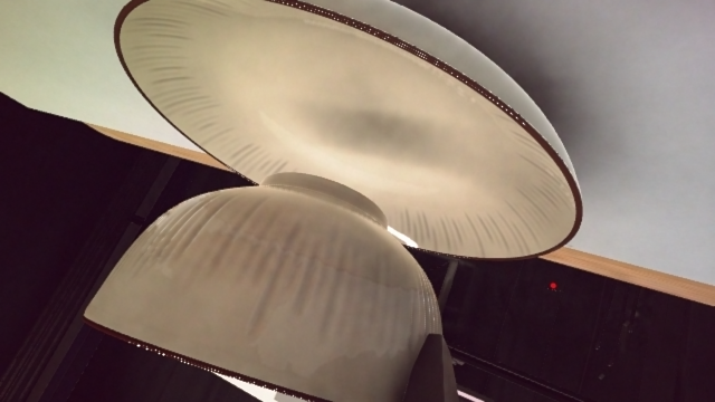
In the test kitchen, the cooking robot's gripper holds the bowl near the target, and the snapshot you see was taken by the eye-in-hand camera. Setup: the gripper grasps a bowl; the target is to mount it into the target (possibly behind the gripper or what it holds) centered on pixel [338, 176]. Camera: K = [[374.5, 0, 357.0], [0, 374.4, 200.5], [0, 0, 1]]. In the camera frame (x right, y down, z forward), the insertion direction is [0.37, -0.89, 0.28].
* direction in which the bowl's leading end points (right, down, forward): [0.27, -0.87, 0.40]

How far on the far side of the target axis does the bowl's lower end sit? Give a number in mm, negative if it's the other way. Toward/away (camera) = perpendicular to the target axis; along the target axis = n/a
1.3

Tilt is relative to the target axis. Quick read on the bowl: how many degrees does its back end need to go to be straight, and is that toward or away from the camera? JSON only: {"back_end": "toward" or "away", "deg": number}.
{"back_end": "away", "deg": 8}

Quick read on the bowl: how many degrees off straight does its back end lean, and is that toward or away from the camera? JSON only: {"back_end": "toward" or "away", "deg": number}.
{"back_end": "toward", "deg": 8}
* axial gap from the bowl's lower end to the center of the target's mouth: 13.8 mm

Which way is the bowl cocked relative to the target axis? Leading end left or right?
left

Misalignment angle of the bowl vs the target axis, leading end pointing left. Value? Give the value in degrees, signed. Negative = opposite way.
4
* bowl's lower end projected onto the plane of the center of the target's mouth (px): (337, 177)
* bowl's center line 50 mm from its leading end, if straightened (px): (273, 324)
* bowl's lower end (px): (324, 206)
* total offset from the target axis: 1.3 mm
